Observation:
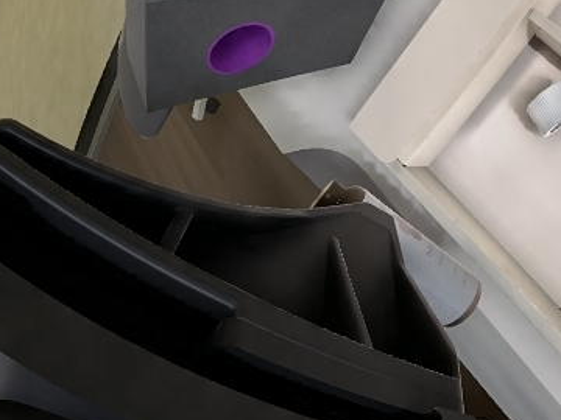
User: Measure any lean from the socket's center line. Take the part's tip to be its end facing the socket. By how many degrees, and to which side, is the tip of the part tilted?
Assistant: 23° to the left
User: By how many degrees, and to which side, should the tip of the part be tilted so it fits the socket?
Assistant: 23° to the right
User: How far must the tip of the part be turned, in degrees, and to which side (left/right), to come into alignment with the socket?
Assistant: 23 degrees, right
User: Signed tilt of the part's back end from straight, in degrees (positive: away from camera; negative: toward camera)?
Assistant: +22°
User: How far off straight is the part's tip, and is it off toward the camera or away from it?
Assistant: 22°, toward the camera
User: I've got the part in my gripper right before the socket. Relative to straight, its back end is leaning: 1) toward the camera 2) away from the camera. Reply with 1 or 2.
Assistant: 2
